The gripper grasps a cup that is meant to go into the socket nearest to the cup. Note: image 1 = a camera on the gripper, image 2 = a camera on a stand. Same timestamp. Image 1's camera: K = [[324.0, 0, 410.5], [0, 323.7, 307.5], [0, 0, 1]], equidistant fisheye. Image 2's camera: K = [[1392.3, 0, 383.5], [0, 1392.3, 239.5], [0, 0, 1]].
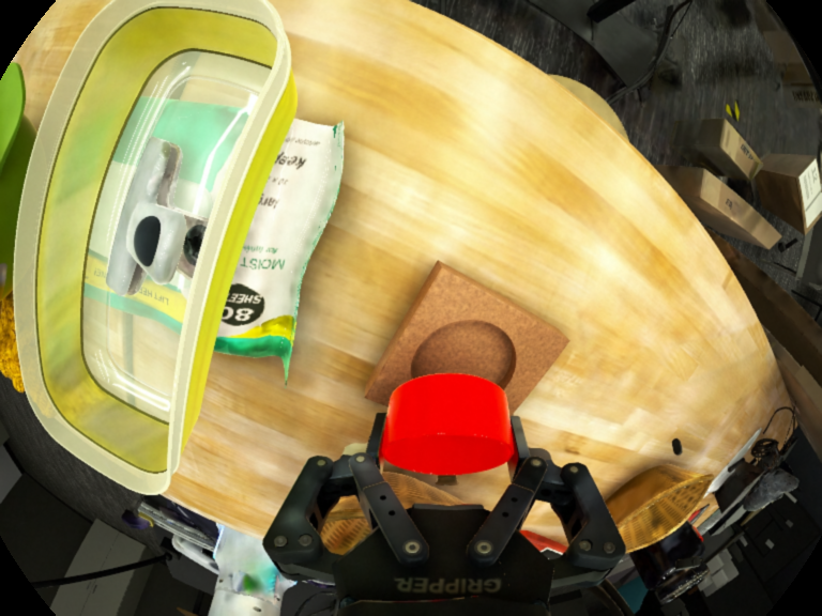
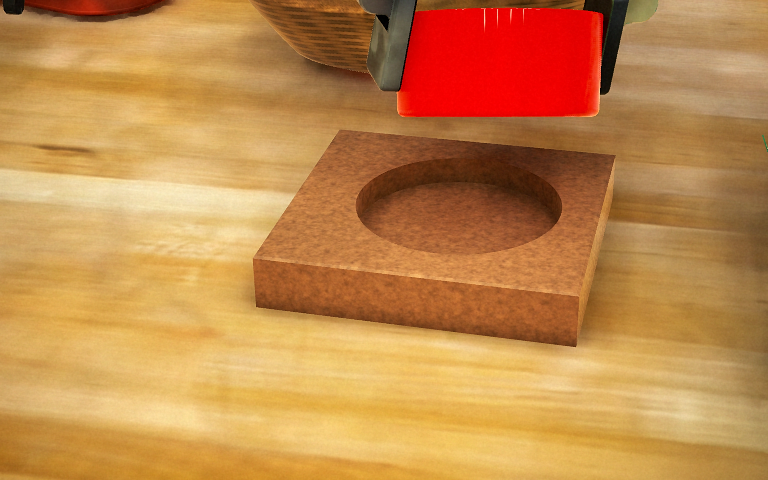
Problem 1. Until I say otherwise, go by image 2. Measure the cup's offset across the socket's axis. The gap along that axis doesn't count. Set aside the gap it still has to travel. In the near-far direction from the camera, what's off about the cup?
It's too far from the camera.
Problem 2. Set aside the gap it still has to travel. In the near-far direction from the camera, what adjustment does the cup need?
Move it nearer the camera.
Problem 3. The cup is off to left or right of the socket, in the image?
Right
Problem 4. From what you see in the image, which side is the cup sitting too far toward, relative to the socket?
The right
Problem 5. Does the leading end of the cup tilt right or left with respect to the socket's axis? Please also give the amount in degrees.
1° right
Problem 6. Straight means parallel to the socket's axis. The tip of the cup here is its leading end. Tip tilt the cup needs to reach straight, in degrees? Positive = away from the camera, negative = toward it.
+24°
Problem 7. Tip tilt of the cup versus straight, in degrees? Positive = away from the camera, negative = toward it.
-24°
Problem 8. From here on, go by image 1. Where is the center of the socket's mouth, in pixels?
(464, 369)
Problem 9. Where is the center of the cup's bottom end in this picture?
(448, 403)
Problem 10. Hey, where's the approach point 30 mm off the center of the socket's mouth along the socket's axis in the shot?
(474, 396)
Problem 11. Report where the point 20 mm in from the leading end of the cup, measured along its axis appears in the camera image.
(448, 433)
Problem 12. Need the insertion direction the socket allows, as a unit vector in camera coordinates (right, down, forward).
[-0.05, -0.38, 0.92]
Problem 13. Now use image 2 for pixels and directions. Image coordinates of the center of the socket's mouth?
(458, 203)
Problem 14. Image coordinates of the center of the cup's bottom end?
(497, 116)
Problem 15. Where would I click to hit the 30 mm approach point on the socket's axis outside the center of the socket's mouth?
(459, 126)
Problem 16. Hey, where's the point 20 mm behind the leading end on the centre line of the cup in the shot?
(497, 59)
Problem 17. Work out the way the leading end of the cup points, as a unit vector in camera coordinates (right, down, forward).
[0.00, 1.00, 0.09]
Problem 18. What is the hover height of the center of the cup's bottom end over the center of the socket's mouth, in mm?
29.7
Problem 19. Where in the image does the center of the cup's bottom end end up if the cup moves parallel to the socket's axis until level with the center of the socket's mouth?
(495, 192)
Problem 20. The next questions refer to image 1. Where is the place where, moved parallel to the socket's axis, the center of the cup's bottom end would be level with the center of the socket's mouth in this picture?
(442, 375)
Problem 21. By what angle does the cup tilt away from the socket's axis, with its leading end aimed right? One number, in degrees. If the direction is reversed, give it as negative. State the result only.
13
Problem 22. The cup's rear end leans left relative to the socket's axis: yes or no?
yes
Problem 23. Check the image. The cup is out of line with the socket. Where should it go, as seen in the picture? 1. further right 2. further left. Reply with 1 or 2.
1
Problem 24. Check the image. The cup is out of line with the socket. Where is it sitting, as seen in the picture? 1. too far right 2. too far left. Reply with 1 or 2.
2
